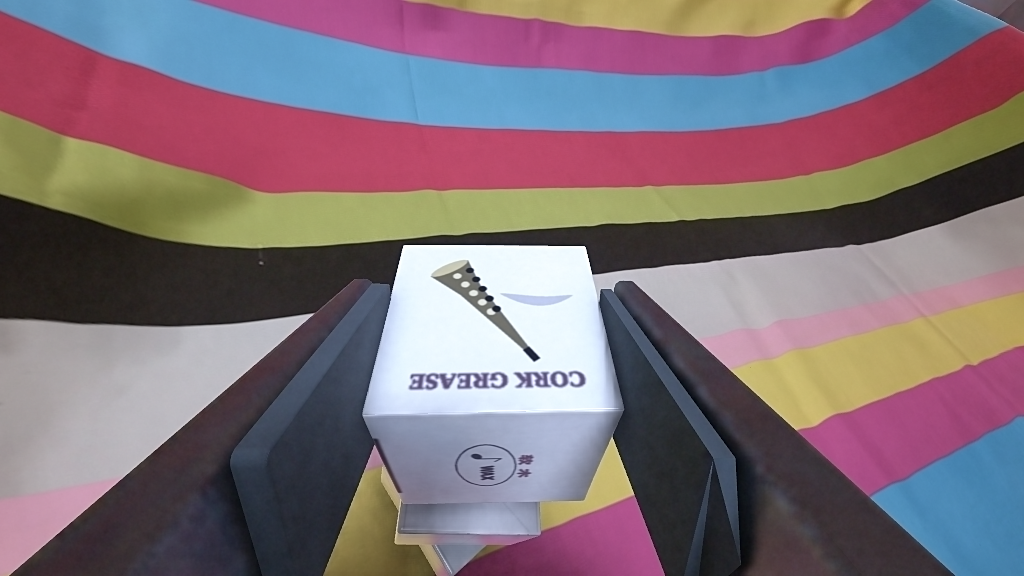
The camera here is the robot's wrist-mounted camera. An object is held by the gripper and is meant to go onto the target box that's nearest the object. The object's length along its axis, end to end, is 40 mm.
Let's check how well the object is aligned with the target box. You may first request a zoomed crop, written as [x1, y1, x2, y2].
[240, 220, 590, 570]
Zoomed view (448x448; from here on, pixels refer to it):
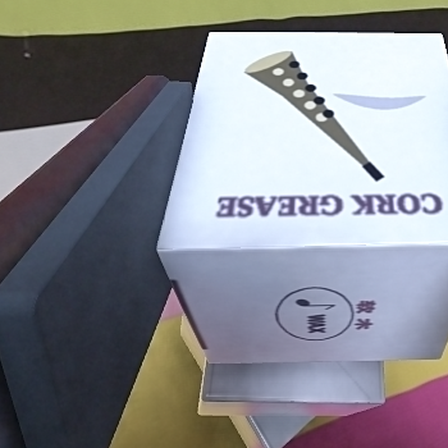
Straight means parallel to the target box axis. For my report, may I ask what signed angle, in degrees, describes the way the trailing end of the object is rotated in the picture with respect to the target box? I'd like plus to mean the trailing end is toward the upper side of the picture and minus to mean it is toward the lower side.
+9°
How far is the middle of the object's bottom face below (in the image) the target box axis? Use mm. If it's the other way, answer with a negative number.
-0.1
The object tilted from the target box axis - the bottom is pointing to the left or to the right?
right
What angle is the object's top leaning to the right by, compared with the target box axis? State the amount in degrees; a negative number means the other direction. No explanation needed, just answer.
-13
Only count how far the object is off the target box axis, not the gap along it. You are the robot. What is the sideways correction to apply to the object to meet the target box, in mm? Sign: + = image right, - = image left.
+0.7 mm
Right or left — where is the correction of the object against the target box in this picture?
Right
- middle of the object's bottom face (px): [325, 254]
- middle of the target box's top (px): [301, 292]
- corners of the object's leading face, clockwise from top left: [236, 172], [413, 171], [441, 360], [207, 365]
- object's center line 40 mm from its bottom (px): [326, 114]
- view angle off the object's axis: 28°
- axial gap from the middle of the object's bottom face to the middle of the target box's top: 27.7 mm
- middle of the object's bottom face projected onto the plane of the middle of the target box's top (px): [299, 292]
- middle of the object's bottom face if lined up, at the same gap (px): [329, 254]
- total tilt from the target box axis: 16°
